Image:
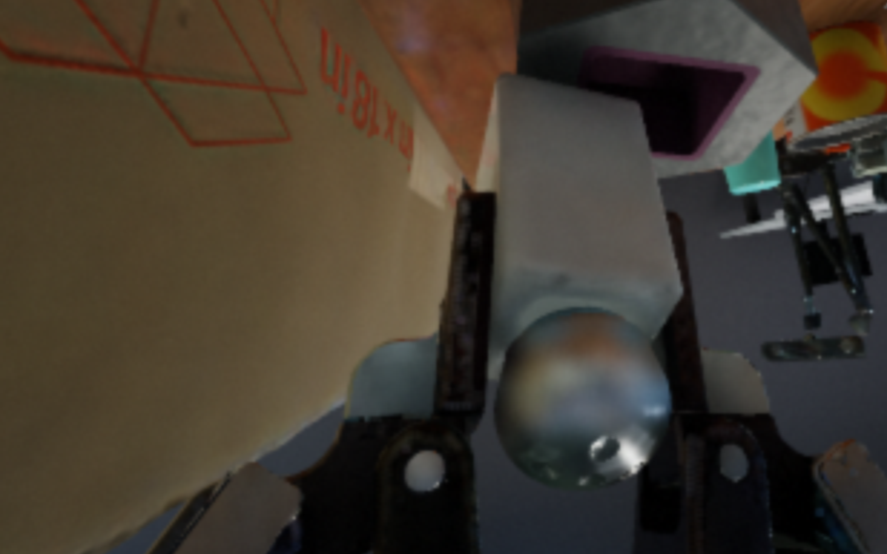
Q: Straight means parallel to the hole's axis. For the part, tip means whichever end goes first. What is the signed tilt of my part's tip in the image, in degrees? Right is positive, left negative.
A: -7°
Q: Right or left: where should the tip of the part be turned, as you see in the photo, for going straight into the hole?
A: right
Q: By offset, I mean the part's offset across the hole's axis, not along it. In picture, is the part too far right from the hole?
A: No
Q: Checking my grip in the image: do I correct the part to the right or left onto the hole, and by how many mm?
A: Right, 25 mm
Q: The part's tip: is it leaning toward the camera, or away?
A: away
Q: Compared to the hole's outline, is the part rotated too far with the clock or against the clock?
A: with
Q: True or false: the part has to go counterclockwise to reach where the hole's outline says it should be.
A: True.
